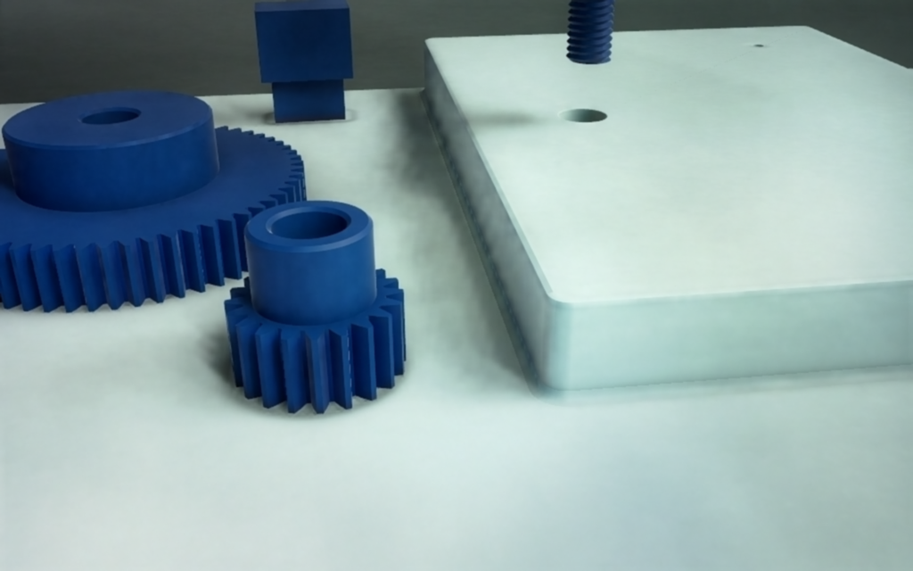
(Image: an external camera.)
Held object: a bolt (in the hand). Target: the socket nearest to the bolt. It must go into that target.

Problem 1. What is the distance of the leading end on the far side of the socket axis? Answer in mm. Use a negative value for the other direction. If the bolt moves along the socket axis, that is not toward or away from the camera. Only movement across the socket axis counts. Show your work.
Leading end at (588, 59), socket at (582, 114)
Gap along the axis ≈ 11.5 mm
Pushed straight in, it lands at (584, 120)
Its miss has a component of 5.8 px closer to the camera
Scale that way ≈ 1.51 px/mm
Offset = 5.8 / 1.51 = 3.8 mm
Answer: -3.8
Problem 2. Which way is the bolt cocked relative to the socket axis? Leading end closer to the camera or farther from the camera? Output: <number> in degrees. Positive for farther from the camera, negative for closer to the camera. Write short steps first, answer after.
Leading end at (588, 59)
10 mm back along its center line: (591, 2)
If it were straight, that would be at (591, 2)
The difference has a component of 0.2 px closer to the camera
At about 0.99 px/mm, that's 0.2 / 0.99 = 0.2 mm
Its back end leans asin(0.2 / 10) = 1° that way, so its leading end points farther from the camera
Answer: 1
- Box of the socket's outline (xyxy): [558, 108, 606, 121]
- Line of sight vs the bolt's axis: 76 degrees
